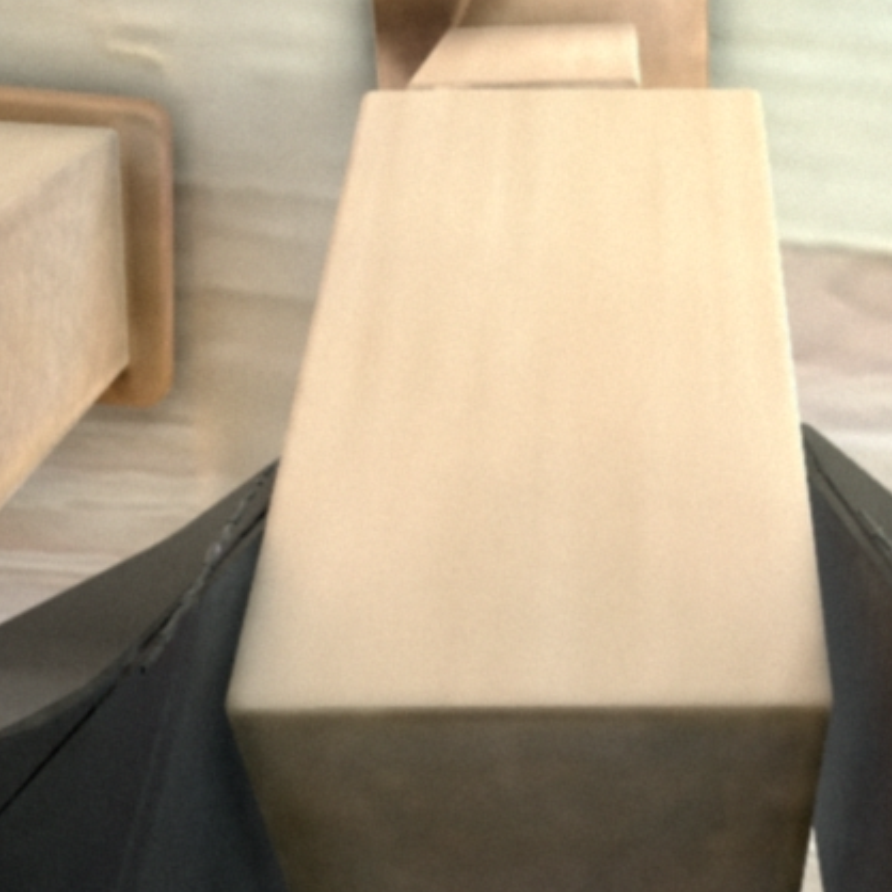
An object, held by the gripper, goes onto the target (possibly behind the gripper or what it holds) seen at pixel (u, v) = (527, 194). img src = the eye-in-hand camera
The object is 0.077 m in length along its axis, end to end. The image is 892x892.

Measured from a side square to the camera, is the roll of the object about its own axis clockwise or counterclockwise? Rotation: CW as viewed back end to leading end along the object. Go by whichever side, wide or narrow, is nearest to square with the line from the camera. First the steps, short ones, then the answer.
Across its leading end, its midline runs from (387, 249) to (752, 245)
Square to the camera, that would run from (386, 238) to (751, 255)
So it's rolled about 4° counterclockwise
Answer: counterclockwise
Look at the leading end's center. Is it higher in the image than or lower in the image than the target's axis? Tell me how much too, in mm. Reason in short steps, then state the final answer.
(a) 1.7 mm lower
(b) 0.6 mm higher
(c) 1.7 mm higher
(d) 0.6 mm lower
Leading end at (569, 247), target at (527, 194)
Gap along the axis ≈ 31.3 mm
Pushed straight on, it lands at (577, 182)
Its miss has a component of 12.1 px up in the image
Scale that way ≈ 7.19 px/mm
Offset = 12.1 / 7.19 = 1.7 mm
Answer: c
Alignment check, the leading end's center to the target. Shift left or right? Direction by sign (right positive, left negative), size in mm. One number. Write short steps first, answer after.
Leading end at (569, 247), target at (527, 194)
Gap along the axis ≈ 31.3 mm
Pushed straight on, it lands at (577, 182)
Its miss has a component of 49.4 px right
Scale that way ≈ 7.36 px/mm
Offset = 49.4 / 7.36 = 6.7 mm
Answer: -6.7
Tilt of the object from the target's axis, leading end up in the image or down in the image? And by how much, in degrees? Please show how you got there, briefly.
Leading end at (569, 247)
50 mm back along its center line: (554, 590)
If it were straight, that would be at (551, 414)
The difference has a component of 194.7 px down in the image
At about 10.21 px/mm, that's 194.7 / 10.21 = 19.1 mm
Its back end leans asin(19.1 / 50) = 22° that way, so its leading end points up in the image
Answer: up, 22°
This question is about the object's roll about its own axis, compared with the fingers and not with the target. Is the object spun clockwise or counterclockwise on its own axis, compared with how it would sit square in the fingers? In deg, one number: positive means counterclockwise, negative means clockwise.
1
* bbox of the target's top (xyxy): [402, 76, 647, 306]
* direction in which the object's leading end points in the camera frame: [0.00, -0.69, 0.73]
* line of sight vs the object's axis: 39°
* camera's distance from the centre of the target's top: 20.5 cm
